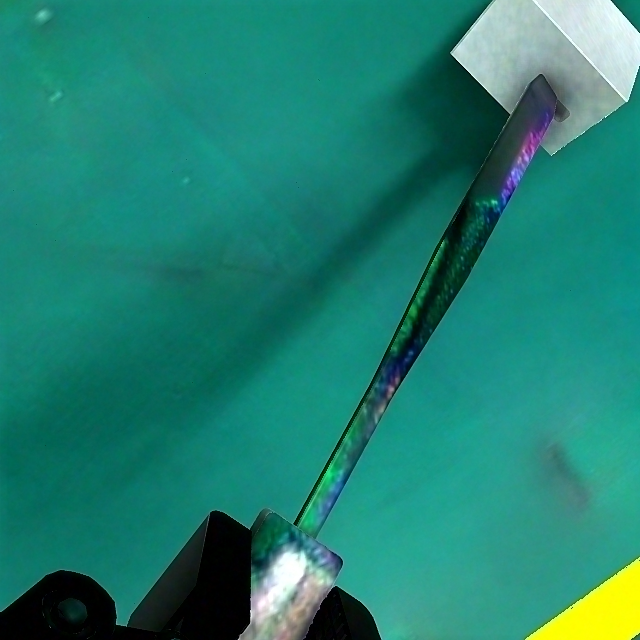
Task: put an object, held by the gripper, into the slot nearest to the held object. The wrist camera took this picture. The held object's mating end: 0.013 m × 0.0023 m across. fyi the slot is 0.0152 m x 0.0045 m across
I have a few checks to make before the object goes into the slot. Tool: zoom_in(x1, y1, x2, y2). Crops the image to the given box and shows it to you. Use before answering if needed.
zoom_in(460, 30, 640, 210)
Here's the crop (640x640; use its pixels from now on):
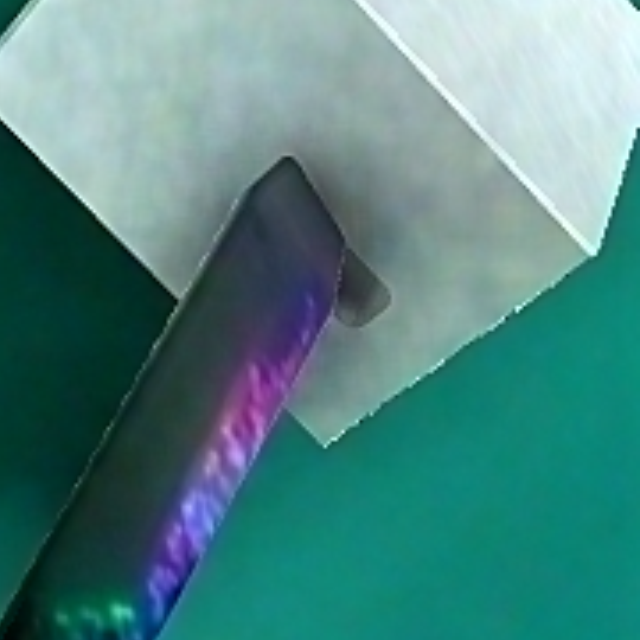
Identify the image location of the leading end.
(311, 205)
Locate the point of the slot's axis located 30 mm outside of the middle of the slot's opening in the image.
(227, 435)
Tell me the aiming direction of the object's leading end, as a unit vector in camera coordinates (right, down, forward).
[0.51, -0.75, 0.42]
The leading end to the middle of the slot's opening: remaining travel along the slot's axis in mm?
1 mm
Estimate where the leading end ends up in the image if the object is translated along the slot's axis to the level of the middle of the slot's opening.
(314, 199)
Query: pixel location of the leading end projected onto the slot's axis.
(315, 263)
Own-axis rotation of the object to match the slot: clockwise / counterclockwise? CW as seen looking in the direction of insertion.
counterclockwise
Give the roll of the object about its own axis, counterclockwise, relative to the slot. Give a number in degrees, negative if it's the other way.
-11
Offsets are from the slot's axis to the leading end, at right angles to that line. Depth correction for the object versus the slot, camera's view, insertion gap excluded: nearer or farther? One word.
farther
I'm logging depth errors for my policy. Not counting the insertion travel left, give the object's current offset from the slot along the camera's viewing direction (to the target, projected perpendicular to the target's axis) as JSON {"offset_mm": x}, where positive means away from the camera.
{"offset_mm": -4}
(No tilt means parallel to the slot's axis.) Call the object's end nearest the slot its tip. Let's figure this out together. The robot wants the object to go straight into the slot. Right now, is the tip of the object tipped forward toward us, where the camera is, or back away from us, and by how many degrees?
Forward toward us, 4 degrees.
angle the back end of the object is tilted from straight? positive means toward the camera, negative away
-4°
